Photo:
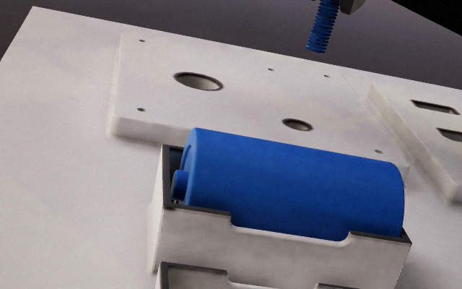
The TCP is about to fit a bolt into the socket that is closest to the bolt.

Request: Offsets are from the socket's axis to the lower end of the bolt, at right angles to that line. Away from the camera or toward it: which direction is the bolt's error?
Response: Toward the camera.
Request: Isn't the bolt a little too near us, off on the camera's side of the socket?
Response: Yes
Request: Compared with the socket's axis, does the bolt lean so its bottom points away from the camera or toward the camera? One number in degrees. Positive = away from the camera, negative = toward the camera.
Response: -6.4
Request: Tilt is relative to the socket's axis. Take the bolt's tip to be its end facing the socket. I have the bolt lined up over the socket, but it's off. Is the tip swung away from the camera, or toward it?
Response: Toward the camera.
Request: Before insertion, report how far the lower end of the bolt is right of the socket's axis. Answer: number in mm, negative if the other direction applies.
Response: -1.2
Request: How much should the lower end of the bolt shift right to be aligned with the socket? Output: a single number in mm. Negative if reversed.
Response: 1.2
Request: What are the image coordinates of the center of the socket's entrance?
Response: [297, 124]
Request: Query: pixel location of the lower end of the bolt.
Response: [314, 50]
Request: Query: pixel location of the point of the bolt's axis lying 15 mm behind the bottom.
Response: [327, 11]
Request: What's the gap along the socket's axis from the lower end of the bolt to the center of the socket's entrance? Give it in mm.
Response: 30.7 mm
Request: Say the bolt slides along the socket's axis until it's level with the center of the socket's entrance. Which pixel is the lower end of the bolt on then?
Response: [293, 126]
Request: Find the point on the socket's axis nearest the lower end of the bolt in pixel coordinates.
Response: [318, 49]
